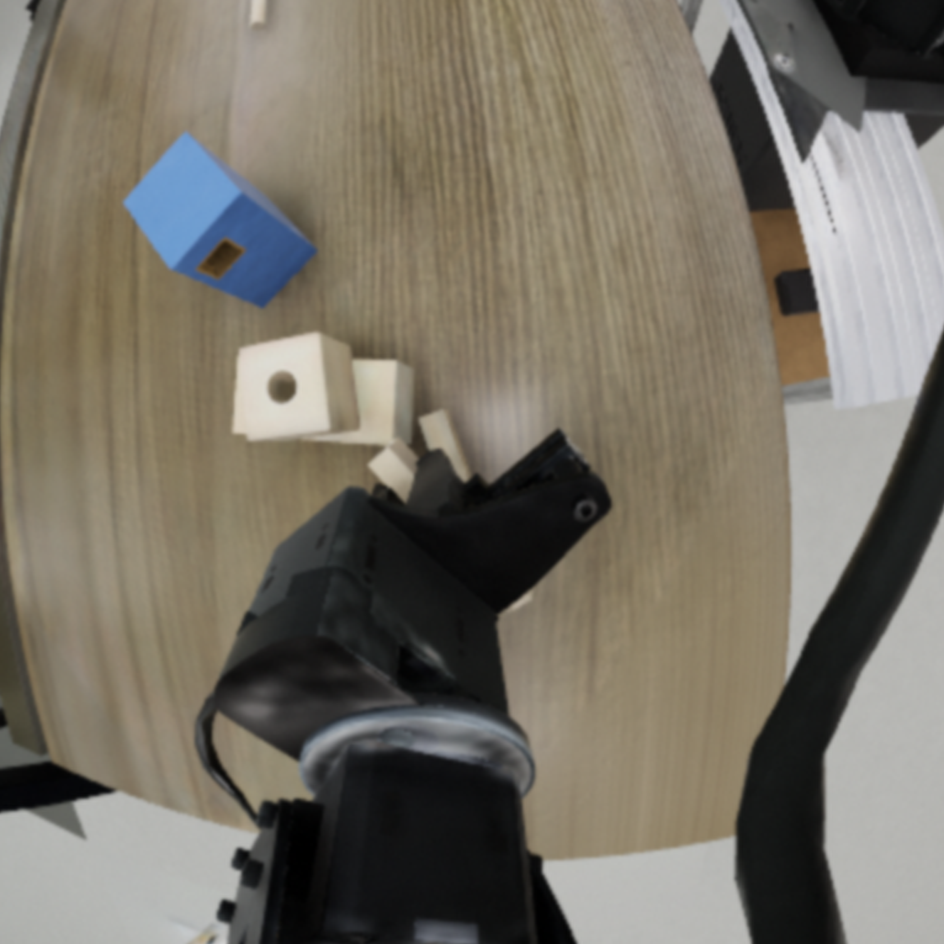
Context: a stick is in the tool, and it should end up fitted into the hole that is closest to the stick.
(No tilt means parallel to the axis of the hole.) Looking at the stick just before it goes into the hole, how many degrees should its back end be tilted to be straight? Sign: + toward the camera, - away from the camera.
+12°
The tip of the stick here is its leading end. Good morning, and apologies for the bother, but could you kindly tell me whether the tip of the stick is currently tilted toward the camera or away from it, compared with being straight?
Toward
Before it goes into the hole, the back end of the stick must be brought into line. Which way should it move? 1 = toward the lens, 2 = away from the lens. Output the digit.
1
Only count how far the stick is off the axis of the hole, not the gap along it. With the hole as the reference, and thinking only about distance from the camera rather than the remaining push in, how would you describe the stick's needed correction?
Closer to the camera
